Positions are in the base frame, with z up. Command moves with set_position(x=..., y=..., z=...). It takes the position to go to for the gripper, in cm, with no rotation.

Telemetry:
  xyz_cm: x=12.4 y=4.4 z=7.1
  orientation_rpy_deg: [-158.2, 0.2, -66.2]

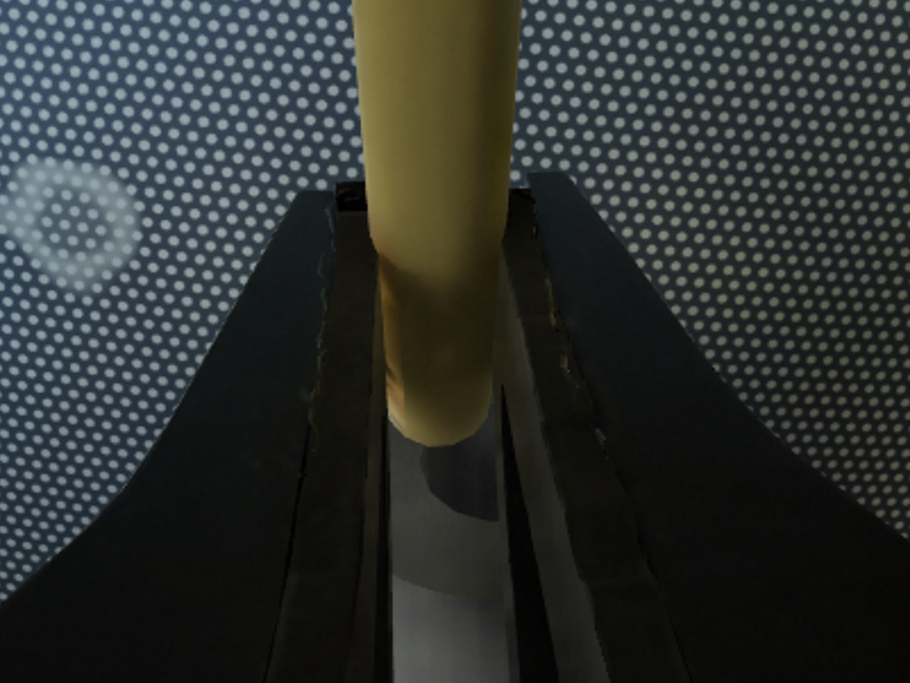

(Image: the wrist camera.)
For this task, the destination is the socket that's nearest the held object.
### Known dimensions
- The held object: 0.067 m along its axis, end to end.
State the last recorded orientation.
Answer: [-158.2, 0.2, -66.2]
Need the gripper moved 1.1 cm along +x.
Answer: set_position(x=13.5, y=4.4, z=7.1)
